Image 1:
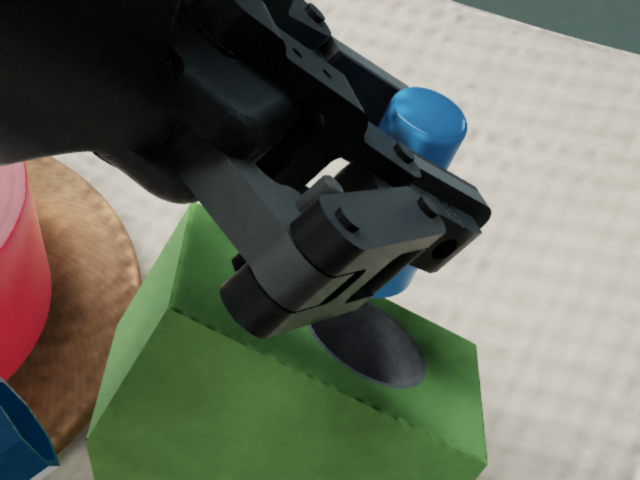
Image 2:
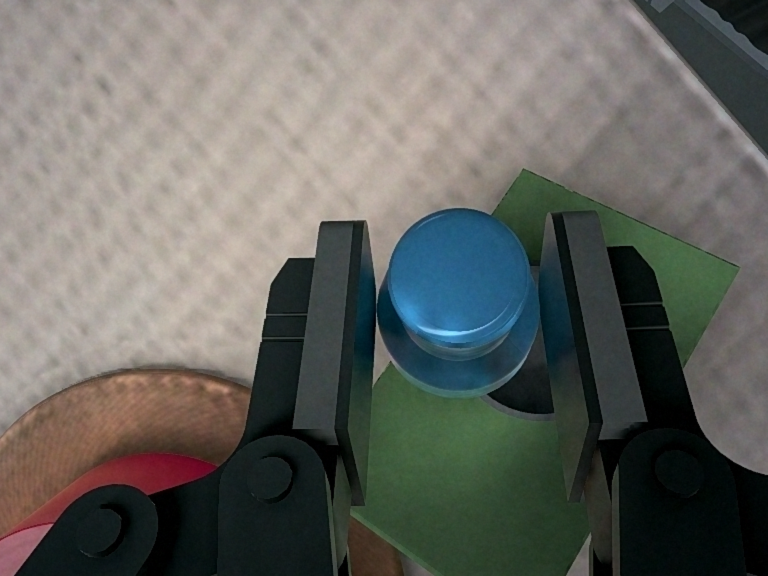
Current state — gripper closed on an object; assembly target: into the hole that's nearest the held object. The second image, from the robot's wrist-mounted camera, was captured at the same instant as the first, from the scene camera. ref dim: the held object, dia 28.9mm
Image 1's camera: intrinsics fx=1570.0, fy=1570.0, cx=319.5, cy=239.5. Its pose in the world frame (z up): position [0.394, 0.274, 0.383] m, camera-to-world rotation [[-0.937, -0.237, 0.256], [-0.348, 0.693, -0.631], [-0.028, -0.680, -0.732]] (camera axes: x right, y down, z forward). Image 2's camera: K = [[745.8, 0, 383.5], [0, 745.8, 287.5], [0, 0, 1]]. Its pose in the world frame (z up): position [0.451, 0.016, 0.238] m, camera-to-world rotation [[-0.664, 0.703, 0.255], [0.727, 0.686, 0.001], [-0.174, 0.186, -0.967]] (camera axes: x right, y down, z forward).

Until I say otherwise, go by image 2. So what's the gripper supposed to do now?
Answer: Swing the object's tail end 4° to the left and 15° away from the viewer, pivoting on its leading end. Shift the object 15 mm to the right. Then push it straight in.
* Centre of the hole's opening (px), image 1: (364, 337)
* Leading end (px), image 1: (358, 254)
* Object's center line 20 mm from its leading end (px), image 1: (388, 196)
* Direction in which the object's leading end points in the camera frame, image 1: [-0.33, 0.69, 0.64]
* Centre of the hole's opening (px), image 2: (538, 336)
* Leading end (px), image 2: (457, 322)
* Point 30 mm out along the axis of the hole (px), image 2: (540, 273)
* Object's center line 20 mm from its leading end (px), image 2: (457, 306)
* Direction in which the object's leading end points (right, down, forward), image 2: [0.09, 0.17, 0.98]
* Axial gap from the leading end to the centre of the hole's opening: 13 mm
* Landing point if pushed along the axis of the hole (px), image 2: (462, 345)
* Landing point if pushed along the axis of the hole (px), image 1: (332, 294)
